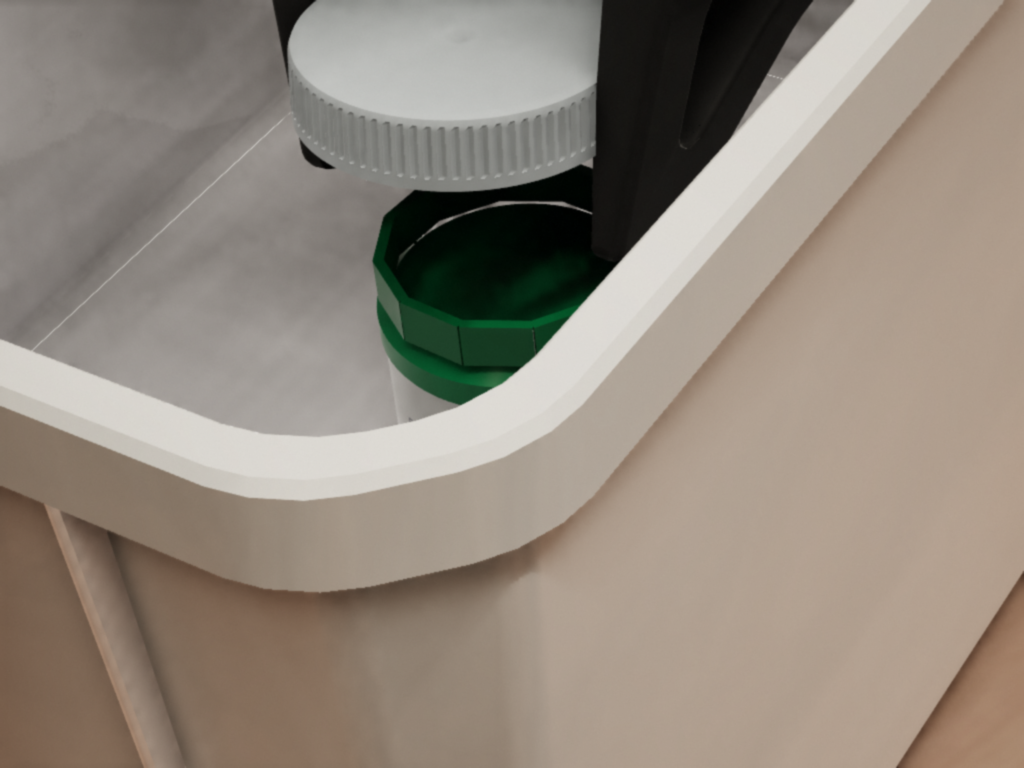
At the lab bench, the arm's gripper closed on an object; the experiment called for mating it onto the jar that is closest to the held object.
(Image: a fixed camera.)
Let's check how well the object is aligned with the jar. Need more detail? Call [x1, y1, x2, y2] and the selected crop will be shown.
[210, 0, 760, 550]
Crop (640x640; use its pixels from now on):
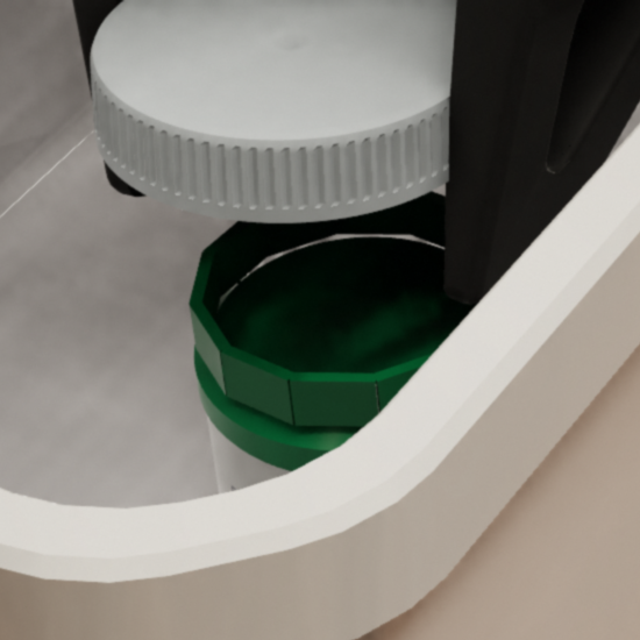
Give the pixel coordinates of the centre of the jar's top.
[351, 278]
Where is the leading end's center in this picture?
[293, 118]
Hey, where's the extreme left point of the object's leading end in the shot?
[94, 130]
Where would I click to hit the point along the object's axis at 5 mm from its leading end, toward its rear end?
[291, 75]
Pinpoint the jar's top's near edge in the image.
[364, 383]
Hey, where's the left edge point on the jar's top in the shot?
[188, 297]
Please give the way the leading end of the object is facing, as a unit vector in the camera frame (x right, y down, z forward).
[0.03, 0.81, 0.58]
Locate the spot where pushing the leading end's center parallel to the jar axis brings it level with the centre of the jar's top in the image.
[312, 281]
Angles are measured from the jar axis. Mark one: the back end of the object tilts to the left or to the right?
right
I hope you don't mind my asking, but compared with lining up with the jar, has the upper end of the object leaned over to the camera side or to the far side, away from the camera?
Far side
